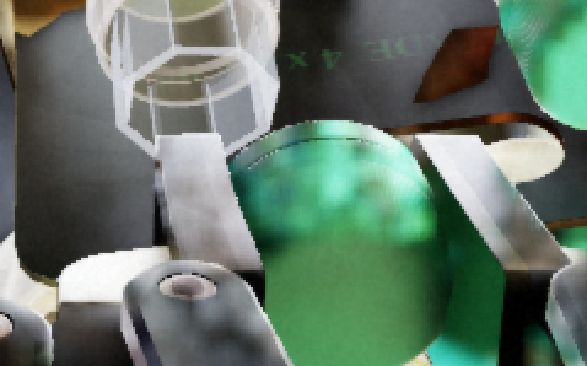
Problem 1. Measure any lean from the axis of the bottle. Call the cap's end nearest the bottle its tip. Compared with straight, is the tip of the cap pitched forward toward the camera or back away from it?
The tip is pitched back away from the camera.
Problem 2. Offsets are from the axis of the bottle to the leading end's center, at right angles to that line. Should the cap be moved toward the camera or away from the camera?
toward the camera
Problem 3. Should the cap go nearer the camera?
Yes
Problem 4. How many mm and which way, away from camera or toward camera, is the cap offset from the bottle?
4 mm away from the camera.
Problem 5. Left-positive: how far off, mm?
-12 mm
